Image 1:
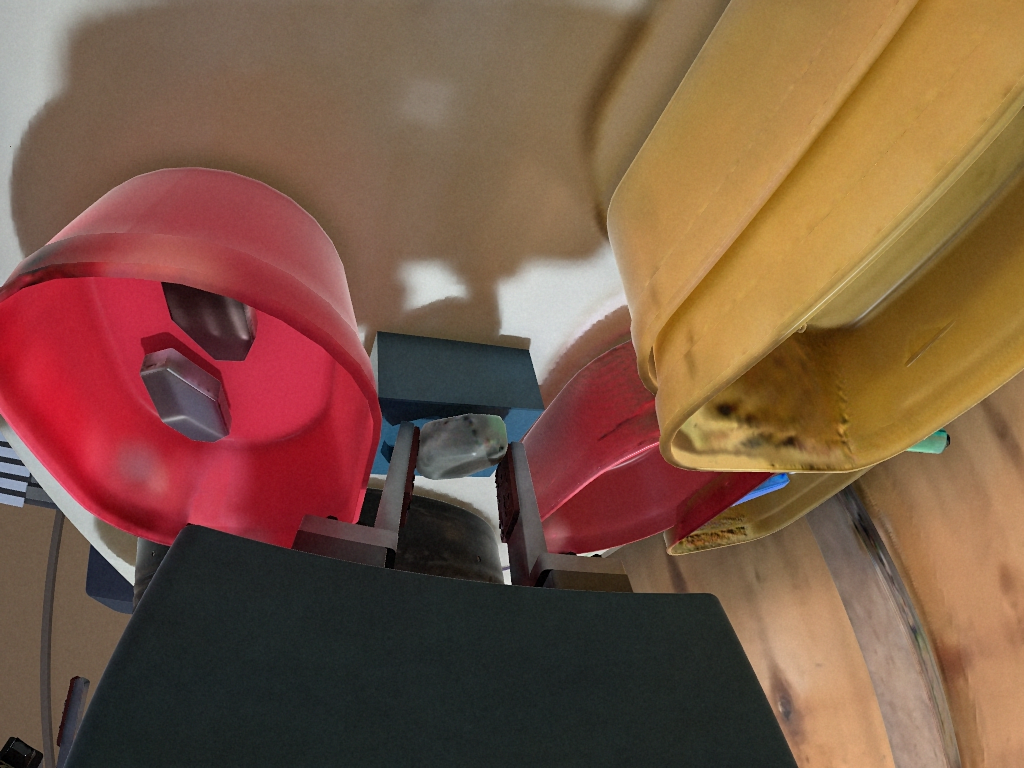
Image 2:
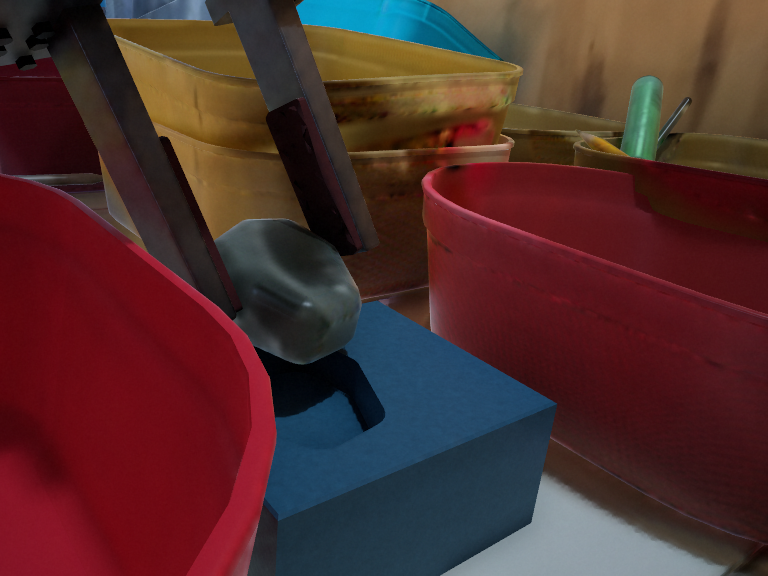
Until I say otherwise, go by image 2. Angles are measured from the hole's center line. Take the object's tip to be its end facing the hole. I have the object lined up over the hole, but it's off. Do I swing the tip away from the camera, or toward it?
Toward the camera.

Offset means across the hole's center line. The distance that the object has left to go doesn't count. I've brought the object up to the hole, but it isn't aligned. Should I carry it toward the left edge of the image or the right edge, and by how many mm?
The right edge, 5.5 mm

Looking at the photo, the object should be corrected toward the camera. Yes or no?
Yes

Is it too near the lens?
No

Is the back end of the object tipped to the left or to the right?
right

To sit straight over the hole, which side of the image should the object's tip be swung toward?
Right

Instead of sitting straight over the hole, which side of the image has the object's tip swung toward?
Left
